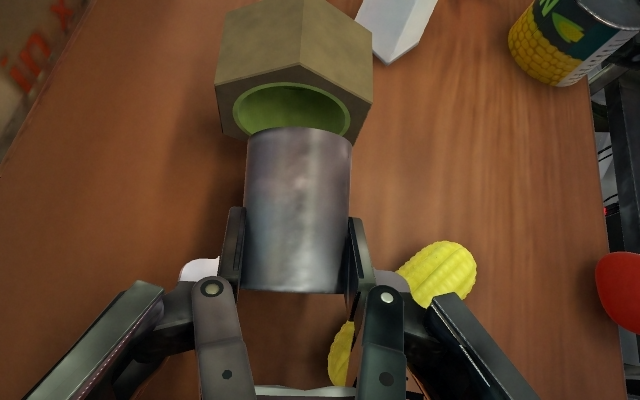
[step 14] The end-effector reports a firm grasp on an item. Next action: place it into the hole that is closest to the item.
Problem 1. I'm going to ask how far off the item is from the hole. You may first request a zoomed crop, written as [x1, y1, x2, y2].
[110, 0, 470, 360]
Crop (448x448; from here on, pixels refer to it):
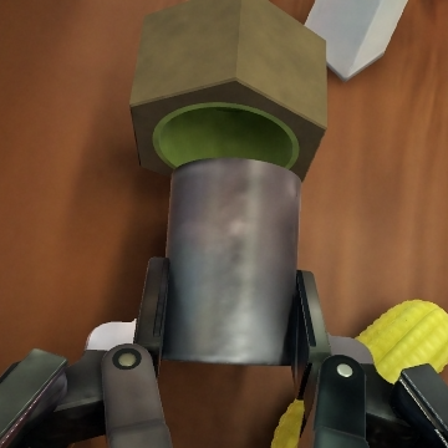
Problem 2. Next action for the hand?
Swing the item's back end 10 degrees nearer to the camera, pivoting on its leading end. Move the item 4.5 mm to the left and 3.9 mm nearer to the camera. Then guide it straight in.
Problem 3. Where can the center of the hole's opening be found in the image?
(226, 149)
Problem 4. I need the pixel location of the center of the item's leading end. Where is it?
(237, 182)
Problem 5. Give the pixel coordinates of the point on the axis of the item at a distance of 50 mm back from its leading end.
(227, 327)
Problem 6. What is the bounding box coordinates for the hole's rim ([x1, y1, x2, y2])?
[158, 106, 293, 182]
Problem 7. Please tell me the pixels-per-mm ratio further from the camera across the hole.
1.6
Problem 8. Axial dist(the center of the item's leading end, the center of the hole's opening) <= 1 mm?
No
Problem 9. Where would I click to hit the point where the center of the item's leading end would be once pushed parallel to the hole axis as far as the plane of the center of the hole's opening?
(238, 156)
